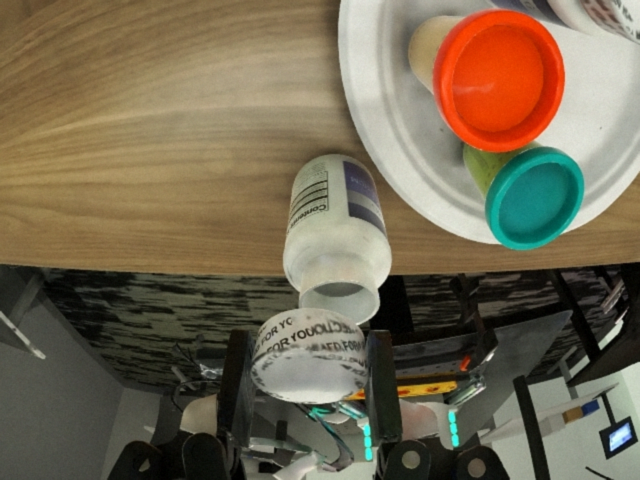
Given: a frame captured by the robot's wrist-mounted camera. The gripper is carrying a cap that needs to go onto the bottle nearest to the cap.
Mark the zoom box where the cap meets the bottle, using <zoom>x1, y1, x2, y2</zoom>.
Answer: <zoom>150, 170, 400, 420</zoom>
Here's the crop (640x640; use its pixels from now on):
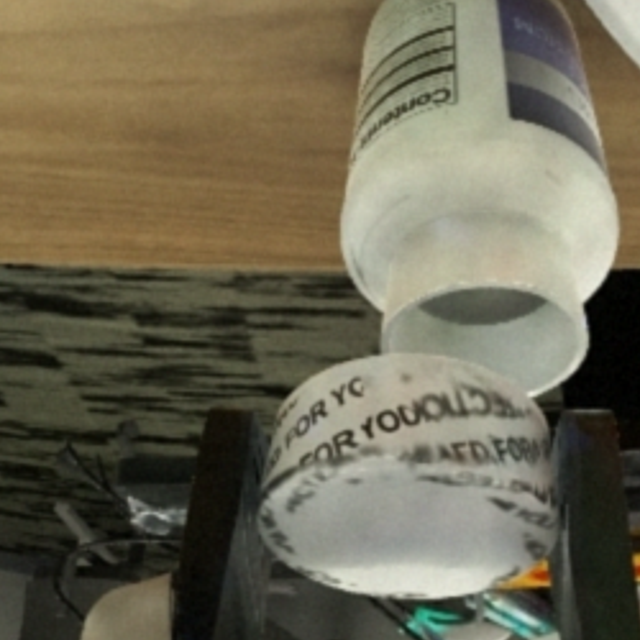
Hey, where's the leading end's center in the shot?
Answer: (411, 435)
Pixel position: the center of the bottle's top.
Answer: (484, 349)
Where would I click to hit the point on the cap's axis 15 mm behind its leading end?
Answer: (407, 526)
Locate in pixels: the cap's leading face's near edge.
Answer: (406, 346)
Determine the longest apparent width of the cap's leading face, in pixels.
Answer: 268 px
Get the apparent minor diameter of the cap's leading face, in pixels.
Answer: 154 px
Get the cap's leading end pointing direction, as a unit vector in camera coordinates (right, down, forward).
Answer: [0.02, -0.59, 0.80]
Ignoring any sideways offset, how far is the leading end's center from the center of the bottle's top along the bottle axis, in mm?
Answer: 12.3 mm
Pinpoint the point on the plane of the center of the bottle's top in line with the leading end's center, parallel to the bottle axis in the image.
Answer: (413, 364)
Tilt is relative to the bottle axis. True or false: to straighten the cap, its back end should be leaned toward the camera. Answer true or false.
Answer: false
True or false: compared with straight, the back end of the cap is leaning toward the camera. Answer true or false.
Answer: true
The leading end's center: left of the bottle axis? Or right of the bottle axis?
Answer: Left
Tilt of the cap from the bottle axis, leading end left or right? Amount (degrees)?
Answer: Right, 1°
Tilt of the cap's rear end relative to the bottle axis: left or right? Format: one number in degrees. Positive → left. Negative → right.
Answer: 1
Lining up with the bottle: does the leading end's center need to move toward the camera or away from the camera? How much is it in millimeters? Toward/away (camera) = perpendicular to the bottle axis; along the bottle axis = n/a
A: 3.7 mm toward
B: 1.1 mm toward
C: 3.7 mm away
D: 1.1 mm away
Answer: A
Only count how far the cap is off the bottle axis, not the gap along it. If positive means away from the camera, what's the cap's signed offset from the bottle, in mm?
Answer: +3.7 mm
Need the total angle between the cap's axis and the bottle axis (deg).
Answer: 5°
